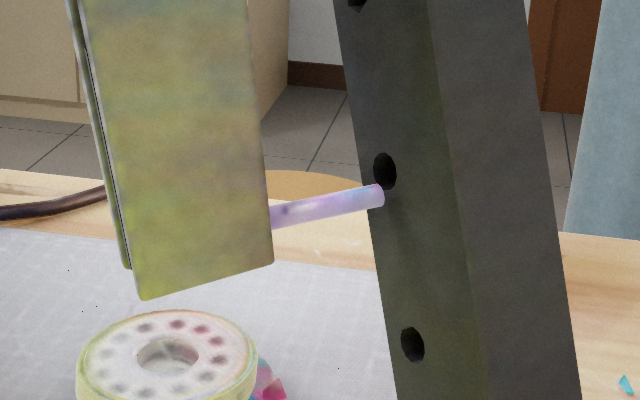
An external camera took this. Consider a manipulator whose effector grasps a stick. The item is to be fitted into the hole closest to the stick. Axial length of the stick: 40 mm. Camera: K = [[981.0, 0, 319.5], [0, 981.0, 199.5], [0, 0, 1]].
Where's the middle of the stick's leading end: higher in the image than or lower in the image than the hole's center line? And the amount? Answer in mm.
lower, 5 mm

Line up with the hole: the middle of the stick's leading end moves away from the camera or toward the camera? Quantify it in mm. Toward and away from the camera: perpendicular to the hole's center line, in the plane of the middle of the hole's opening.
0 mm

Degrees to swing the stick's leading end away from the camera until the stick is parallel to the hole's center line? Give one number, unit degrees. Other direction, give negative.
10

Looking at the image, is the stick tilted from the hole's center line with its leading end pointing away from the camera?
no

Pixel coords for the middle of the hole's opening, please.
[384, 171]

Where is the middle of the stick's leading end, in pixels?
[379, 194]

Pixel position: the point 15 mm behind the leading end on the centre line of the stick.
[319, 207]

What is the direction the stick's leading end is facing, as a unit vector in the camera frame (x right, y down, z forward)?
[0.92, -0.20, 0.34]

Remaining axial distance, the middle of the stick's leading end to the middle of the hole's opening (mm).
3 mm

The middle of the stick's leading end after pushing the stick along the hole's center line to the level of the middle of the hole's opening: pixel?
[389, 192]

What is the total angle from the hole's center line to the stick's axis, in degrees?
10°
